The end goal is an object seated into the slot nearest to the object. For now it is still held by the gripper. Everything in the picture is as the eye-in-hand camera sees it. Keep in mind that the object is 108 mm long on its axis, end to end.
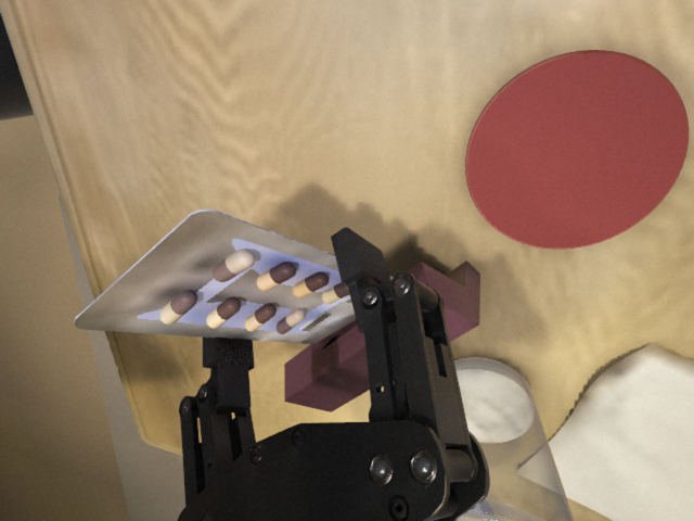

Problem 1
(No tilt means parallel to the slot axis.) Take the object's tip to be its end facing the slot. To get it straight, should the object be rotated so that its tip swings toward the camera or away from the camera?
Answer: Toward the camera
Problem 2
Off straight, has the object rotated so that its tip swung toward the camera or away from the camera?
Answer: Away from the camera
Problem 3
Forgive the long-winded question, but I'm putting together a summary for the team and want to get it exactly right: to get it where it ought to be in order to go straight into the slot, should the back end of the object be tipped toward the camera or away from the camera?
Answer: Away
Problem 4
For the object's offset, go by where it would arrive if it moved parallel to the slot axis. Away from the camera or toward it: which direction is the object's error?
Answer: Toward the camera.
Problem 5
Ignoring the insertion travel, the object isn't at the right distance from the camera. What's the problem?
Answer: It's too close to the camera.
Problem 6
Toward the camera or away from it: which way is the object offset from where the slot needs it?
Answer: Toward
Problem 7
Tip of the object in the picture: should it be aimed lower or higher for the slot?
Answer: lower
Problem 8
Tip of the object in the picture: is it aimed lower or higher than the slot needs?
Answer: higher
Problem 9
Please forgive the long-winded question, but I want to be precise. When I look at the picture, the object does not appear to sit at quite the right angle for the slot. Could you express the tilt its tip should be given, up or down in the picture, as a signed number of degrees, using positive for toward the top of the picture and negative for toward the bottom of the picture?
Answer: -7°
